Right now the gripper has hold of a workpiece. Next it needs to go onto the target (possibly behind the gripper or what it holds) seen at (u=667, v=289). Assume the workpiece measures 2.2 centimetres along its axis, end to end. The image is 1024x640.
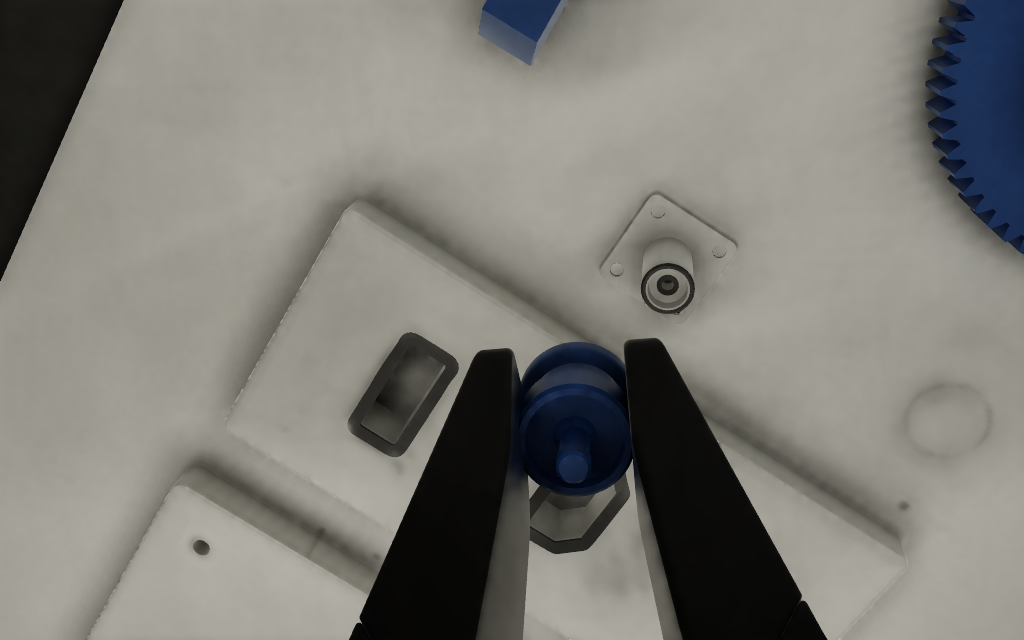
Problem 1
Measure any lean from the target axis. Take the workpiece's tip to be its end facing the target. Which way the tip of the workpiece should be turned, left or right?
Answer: It should be turned to the right.

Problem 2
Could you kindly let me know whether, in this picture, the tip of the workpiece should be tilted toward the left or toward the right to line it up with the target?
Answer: The tip should be tilted toward the right.

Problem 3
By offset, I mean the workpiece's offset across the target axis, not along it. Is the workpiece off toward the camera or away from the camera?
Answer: away from the camera

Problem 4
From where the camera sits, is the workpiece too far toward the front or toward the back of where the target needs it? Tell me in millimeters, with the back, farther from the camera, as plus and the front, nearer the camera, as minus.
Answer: +1.1 mm

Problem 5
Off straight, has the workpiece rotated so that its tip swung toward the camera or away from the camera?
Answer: Away from the camera

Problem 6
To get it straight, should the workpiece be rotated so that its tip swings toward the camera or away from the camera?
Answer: Toward the camera

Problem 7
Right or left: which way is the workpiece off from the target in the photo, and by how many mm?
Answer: Left, 11.0 mm
